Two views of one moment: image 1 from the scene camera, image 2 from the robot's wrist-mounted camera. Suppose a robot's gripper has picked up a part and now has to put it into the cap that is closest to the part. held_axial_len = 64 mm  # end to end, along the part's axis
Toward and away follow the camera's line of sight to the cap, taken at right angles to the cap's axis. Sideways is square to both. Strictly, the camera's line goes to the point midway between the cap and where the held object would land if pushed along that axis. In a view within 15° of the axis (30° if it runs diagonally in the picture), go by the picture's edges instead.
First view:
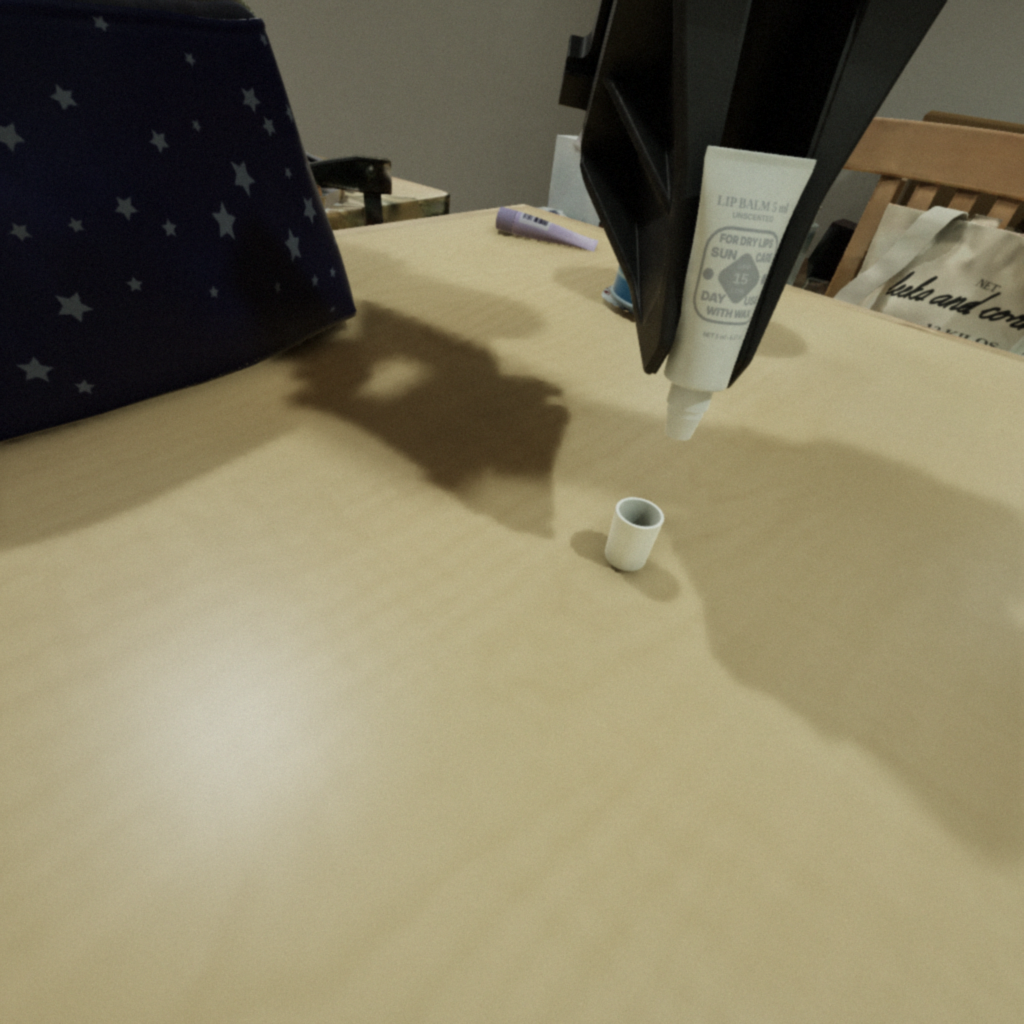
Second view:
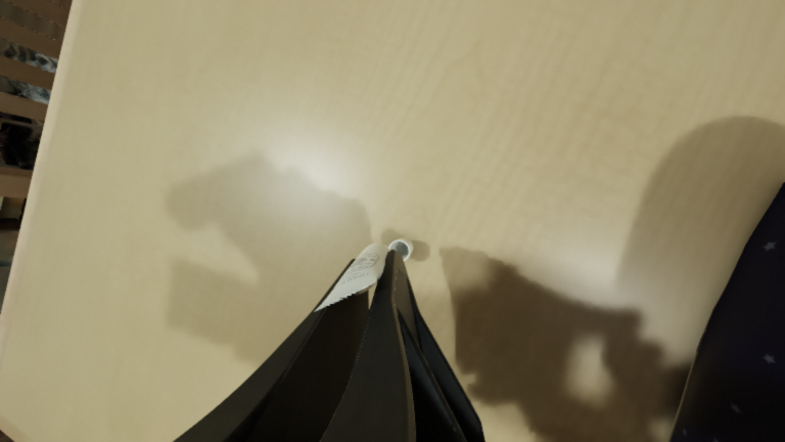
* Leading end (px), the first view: (677, 436)
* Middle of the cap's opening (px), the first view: (639, 512)
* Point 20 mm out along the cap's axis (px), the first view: (657, 458)
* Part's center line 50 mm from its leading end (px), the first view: (741, 228)
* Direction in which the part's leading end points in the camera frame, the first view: [-0.12, 0.82, 0.55]
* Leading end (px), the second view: (384, 250)
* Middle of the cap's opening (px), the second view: (399, 250)
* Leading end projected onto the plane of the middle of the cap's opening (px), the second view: (395, 243)
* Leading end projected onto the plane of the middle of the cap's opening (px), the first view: (646, 524)
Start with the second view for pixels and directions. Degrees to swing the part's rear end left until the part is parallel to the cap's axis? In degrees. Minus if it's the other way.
+1
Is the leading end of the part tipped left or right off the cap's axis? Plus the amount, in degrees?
Left, 1 degree
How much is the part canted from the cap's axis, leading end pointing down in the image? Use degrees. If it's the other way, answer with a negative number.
-6
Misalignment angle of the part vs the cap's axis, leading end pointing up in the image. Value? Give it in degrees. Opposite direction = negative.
+6
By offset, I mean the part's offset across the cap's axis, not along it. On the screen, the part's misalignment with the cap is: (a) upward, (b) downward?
(a) upward
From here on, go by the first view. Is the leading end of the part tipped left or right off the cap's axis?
Right
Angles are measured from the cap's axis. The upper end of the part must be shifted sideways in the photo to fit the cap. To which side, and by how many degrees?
Right, 2°
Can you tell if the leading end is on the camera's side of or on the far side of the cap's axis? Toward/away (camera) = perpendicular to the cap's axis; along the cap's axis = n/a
Camera's side
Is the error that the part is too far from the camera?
No
